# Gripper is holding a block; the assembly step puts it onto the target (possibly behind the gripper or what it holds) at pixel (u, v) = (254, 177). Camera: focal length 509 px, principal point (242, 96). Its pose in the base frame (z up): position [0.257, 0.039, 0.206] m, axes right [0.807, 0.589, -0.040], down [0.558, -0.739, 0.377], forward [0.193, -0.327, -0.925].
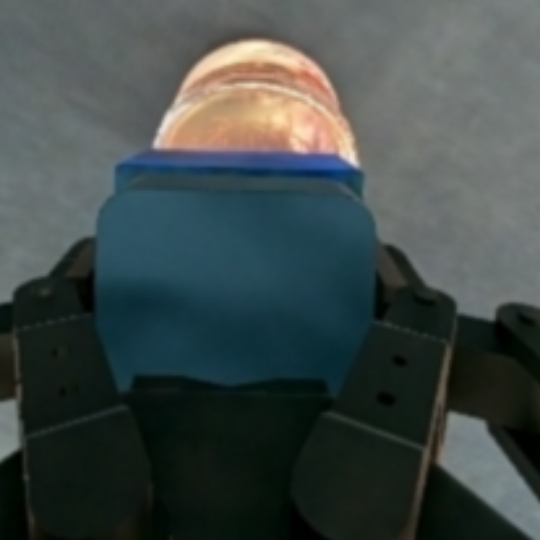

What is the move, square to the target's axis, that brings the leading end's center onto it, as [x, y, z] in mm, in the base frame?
[2.5, 3.2, 0.0]
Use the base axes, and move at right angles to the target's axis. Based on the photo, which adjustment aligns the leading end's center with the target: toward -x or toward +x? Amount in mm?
2.5 mm +x
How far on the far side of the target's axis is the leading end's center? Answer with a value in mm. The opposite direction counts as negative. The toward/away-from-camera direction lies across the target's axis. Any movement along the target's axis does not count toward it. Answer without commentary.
1.3
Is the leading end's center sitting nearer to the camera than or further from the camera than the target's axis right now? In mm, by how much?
1.3 mm further
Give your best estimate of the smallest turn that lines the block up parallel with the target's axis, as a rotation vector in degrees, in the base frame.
[18, 12, 0]
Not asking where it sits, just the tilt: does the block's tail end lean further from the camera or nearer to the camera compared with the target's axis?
nearer
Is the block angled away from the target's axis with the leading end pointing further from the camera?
yes
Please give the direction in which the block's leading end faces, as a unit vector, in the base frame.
[0.20, -0.31, -0.93]
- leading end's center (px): (239, 248)
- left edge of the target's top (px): (149, 171)
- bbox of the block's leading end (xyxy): [140, 148, 339, 348]
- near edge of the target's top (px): (259, 79)
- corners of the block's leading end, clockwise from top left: (145, 148), (339, 153), (334, 348), (140, 341)
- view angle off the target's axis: 31.2°
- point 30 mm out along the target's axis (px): (252, 223)
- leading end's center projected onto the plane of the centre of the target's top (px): (244, 179)
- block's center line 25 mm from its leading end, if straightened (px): (235, 307)
